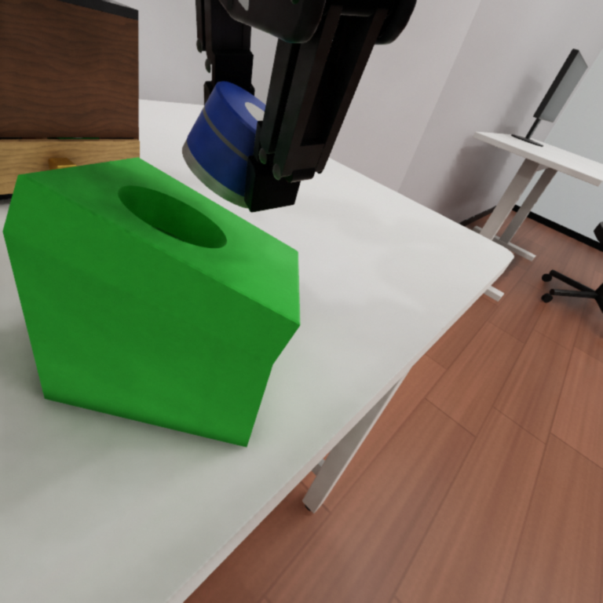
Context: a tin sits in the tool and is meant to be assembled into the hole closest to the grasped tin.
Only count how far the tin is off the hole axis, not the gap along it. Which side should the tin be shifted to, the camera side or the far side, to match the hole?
The camera side, 8 mm.
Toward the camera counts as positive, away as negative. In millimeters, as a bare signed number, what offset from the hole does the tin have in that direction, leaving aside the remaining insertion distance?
-8
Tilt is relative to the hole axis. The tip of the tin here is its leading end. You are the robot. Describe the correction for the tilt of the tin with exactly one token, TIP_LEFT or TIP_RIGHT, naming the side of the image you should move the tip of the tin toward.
TIP_RIGHT
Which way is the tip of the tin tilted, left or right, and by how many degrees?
Left, 6 degrees
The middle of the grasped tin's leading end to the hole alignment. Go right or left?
Left
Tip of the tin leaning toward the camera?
No
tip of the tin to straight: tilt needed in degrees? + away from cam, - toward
-14°
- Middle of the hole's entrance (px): (176, 216)
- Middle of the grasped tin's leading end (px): (225, 175)
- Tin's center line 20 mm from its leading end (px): (253, 134)
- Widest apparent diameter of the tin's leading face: 100 px
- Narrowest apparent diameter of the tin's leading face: 38 px
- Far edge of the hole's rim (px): (184, 202)
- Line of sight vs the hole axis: 71°
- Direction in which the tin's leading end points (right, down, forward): [-0.62, 0.59, 0.51]
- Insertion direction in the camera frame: [-0.52, 0.78, 0.35]
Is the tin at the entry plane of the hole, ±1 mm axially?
No
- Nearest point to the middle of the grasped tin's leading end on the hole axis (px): (200, 165)
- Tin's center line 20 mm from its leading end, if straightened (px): (249, 128)
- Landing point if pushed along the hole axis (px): (202, 222)
